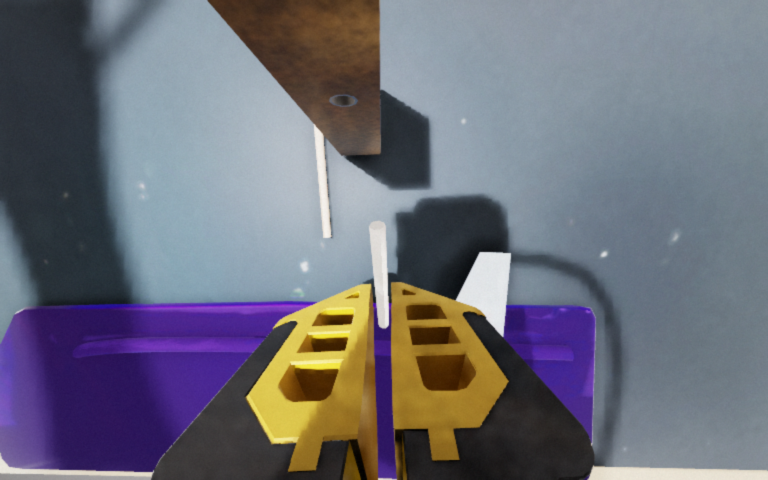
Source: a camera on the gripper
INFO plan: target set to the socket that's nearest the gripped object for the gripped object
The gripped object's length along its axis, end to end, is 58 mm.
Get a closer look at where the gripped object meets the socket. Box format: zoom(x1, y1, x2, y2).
zoom(170, 80, 490, 400)
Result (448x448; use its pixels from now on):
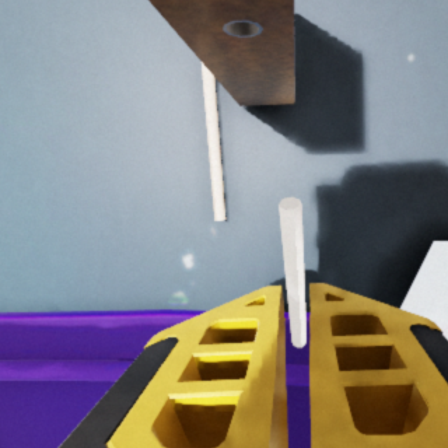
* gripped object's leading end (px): (290, 203)
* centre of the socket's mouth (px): (242, 29)
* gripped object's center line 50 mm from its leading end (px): (298, 328)
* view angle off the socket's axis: 69 degrees
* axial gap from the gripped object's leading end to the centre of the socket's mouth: 31 mm
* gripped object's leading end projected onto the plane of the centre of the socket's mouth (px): (282, 45)
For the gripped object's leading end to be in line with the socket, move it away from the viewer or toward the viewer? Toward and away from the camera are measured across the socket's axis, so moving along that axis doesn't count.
toward
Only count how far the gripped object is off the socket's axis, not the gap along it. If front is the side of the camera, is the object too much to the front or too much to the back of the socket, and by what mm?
Too much to the back, 8 mm.
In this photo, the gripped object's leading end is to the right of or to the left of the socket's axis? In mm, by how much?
right, 7 mm
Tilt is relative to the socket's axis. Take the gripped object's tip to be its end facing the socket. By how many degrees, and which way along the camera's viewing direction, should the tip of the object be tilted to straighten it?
32° away from the camera
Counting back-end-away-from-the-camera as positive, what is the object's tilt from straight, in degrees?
32 degrees
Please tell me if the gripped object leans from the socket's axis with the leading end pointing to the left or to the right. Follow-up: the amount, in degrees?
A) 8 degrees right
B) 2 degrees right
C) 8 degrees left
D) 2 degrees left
D
